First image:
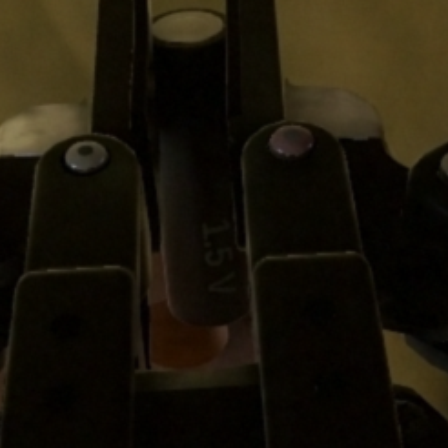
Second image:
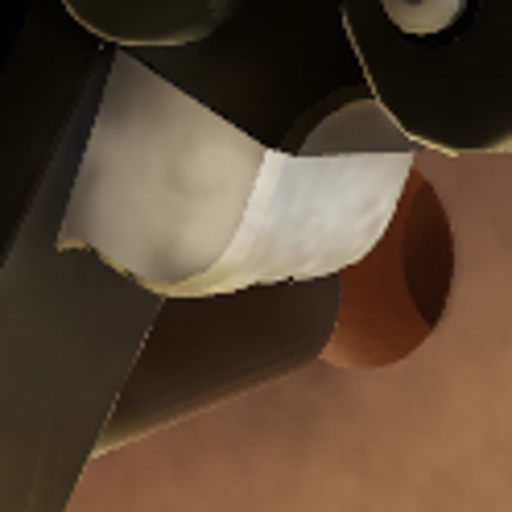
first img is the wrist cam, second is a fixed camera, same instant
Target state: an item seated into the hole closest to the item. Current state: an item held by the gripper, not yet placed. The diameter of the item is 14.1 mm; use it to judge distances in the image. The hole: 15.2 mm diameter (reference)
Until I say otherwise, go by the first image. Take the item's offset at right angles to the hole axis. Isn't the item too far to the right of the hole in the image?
Yes

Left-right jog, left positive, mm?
5.1 mm

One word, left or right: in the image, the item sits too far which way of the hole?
right

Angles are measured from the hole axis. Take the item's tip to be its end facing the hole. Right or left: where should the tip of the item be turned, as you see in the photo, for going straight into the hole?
left

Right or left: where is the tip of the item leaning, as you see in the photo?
right

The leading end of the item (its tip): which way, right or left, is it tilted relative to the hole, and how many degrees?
Right, 6°

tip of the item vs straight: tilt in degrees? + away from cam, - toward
-9°

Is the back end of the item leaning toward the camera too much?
No

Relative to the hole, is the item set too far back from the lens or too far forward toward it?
Too far back from the lens, 4.6 mm.

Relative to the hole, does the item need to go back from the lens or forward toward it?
Forward toward the lens, 4.6 mm.
